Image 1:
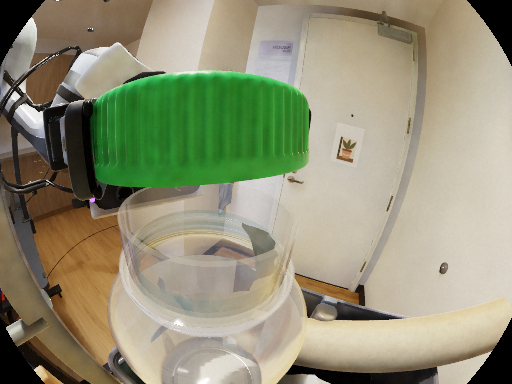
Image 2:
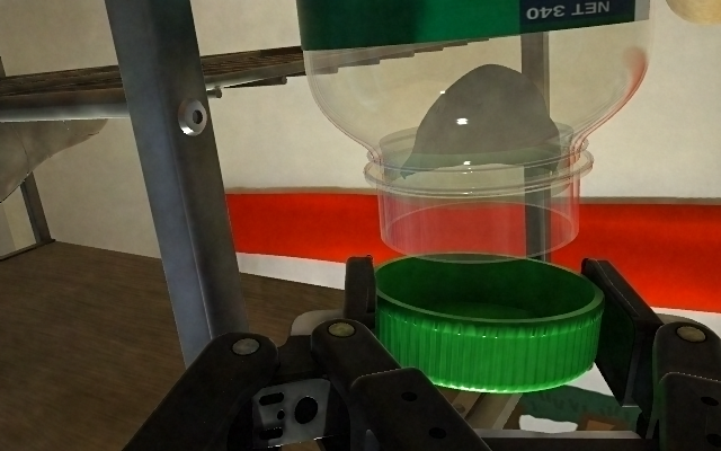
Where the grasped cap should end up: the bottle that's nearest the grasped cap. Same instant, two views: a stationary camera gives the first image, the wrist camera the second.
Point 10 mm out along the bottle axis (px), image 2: x=478, y=264
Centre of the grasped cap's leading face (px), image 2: x=480, y=280
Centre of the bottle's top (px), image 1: x=208, y=205
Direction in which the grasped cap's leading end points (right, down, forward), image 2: [0.01, -0.98, -0.21]
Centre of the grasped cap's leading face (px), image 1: x=201, y=158
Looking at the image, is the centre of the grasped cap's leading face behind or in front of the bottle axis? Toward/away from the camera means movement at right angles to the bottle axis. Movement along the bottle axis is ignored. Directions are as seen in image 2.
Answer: In front
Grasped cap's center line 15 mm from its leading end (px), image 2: x=477, y=336
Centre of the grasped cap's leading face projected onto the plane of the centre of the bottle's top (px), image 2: x=478, y=237
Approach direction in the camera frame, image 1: [-0.16, 0.94, 0.32]
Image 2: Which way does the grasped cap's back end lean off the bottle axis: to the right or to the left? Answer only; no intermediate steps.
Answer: Left
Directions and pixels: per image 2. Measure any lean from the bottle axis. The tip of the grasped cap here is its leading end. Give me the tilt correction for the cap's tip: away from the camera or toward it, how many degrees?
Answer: Toward the camera, 7°
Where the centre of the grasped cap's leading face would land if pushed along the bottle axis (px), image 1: x=198, y=196
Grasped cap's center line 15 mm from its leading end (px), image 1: x=199, y=106
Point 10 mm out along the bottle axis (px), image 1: x=211, y=170
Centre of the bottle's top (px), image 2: x=476, y=228
